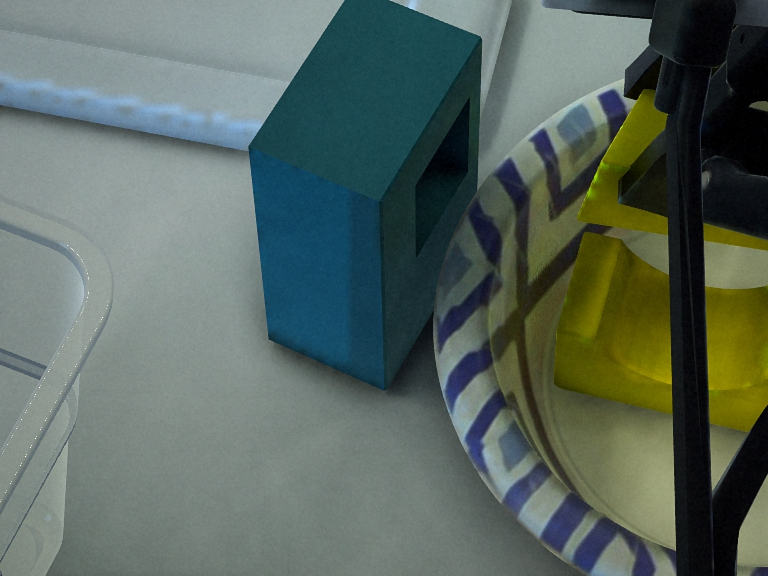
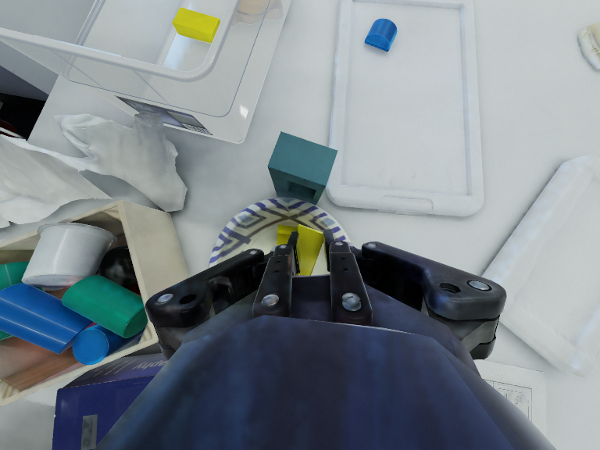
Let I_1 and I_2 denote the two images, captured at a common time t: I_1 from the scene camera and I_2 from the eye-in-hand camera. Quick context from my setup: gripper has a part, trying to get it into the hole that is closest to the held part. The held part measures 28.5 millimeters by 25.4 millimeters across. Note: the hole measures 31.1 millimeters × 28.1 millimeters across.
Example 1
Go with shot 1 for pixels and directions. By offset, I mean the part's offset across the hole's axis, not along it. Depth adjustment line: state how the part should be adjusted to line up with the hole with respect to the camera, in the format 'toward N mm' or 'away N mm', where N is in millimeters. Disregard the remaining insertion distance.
toward 7.0 mm
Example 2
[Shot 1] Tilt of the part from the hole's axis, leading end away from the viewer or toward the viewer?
toward
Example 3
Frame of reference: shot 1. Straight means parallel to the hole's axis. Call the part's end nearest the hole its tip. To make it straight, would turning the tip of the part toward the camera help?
No
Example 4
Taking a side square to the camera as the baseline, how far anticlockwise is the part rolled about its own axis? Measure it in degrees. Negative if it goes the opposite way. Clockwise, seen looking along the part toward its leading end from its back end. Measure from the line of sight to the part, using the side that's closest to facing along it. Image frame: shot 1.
-32.1
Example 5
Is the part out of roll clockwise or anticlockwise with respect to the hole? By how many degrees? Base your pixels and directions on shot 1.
0.7° anticlockwise
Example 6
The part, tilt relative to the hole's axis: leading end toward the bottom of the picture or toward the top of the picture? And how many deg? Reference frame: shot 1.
6.1° up
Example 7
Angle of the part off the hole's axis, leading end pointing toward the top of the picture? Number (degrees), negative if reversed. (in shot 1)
6.1
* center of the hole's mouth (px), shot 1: (442, 178)
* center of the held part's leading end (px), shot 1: (611, 151)
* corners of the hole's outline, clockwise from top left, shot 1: (470, 96), (467, 171), (415, 259), (415, 185)
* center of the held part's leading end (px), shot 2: (311, 228)
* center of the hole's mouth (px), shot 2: (300, 190)
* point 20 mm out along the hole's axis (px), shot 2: (294, 209)
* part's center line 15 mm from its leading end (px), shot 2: (305, 244)
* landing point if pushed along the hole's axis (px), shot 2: (322, 196)
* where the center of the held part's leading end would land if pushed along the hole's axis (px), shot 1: (482, 99)
